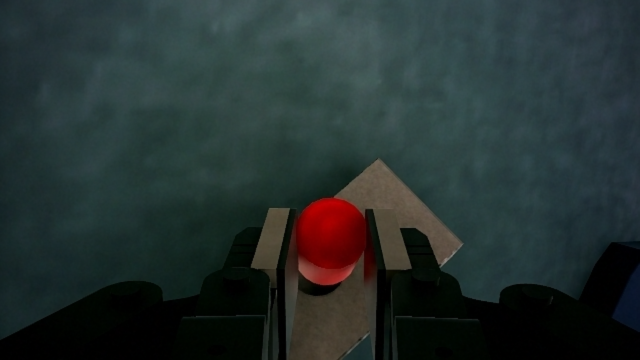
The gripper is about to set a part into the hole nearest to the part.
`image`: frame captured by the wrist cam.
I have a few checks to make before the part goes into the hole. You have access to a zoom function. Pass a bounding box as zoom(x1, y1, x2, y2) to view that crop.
zoom(250, 210, 380, 340)
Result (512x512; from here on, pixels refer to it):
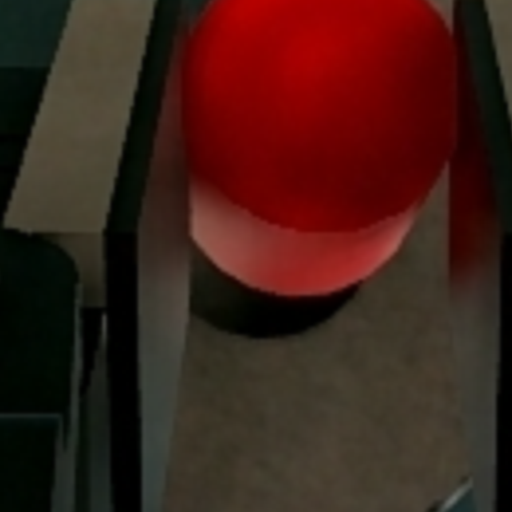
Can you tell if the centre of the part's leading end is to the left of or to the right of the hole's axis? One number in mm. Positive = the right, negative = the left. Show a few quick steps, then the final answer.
Leading end at [296, 175], hole at [264, 224]
Gap along the axis ≈ 24.1 mm
Pushed straight in, it lands at [299, 236]
Its miss has a component of 34.5 px to the right
Scale that way ≈ 12.41 px/mm
Offset = 34.5 / 12.41 = 2.8 mm
So: 2.8
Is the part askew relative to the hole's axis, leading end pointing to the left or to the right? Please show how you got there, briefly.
Leading end at [296, 175]
20 mm back along its center line: [314, 116]
If it were straight, that would be at [294, 112]
The difference has a component of 20.0 px to the right
At about 15.63 px/mm, that's 20.0 / 15.63 = 1.3 mm
Its rear end leans asin(1.3 / 20) = 4° that way, so its leading end points to the left
So: left
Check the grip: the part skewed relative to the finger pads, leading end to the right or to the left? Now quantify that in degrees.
4° left
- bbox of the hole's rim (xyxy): [152, 114, 377, 338]
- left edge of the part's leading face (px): [173, 174]
